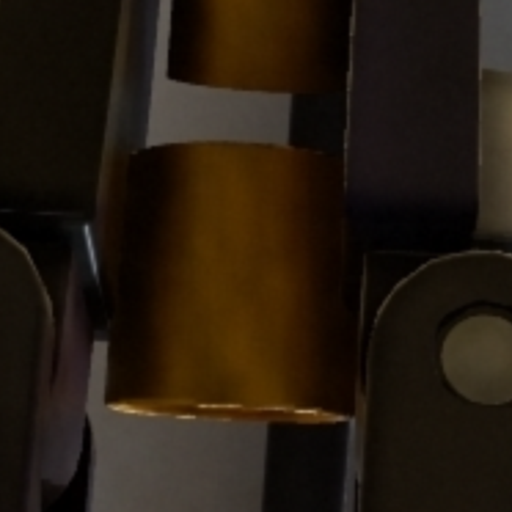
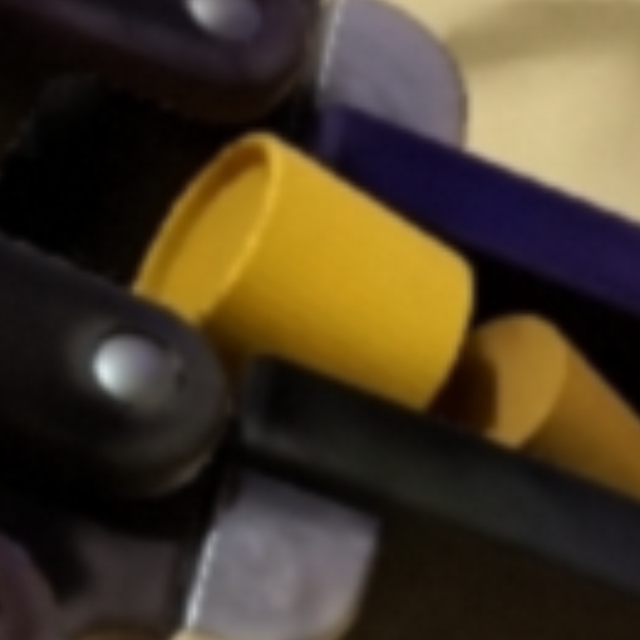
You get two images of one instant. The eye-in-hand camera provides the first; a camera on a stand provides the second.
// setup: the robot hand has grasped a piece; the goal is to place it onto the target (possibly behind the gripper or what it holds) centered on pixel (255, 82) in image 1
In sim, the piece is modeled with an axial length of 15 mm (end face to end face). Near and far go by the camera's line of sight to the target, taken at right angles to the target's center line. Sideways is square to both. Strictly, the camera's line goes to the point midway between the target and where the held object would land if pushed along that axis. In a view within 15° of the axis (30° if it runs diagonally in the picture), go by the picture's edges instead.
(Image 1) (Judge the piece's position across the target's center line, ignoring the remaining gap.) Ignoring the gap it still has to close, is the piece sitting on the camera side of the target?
Yes
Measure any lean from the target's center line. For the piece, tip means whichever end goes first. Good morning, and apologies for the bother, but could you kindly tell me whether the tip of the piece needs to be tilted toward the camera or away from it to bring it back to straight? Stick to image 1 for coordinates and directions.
Toward
